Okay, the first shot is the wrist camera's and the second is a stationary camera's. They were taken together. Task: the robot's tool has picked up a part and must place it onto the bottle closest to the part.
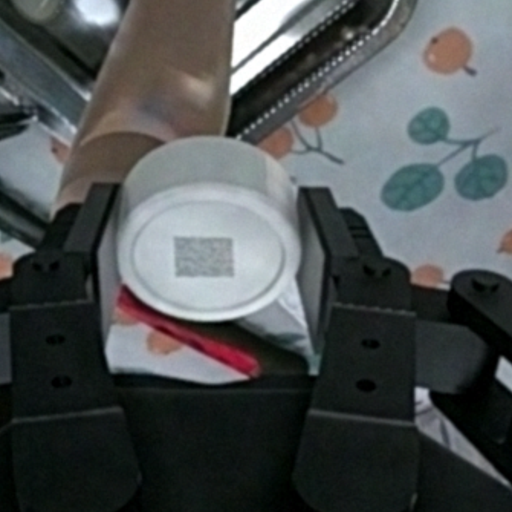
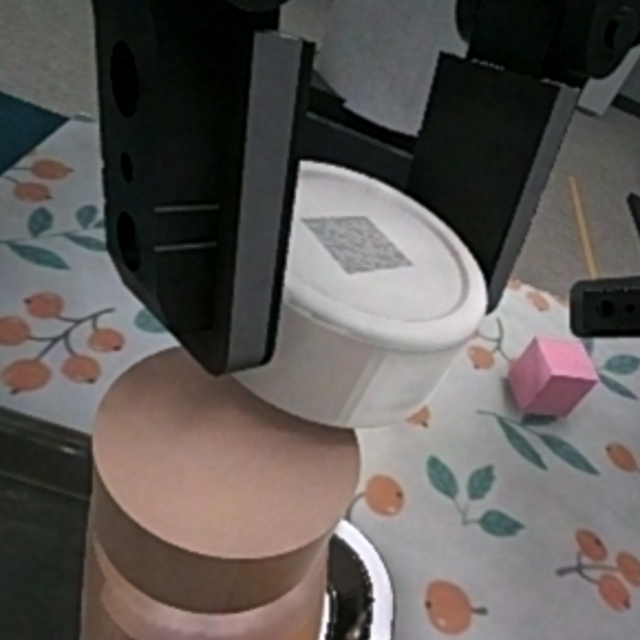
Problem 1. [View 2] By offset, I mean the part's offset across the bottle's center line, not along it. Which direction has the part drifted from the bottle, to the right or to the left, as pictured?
It has drifted to the right.

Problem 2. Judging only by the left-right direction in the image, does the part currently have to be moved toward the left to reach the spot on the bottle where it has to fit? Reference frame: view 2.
Yes

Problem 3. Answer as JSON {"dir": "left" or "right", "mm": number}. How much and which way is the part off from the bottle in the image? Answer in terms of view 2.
{"dir": "right", "mm": 7}

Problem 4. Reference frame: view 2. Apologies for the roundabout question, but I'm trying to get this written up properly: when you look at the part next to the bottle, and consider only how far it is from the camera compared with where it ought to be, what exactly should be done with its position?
Move it closer to the camera

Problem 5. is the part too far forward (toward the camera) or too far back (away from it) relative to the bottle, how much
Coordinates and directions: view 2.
too far back, 24 mm

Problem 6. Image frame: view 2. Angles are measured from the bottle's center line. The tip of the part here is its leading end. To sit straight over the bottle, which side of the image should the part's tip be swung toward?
Right

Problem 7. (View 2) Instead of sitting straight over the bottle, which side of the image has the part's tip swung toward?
Left

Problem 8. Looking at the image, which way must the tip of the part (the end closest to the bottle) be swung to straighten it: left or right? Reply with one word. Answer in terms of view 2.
right
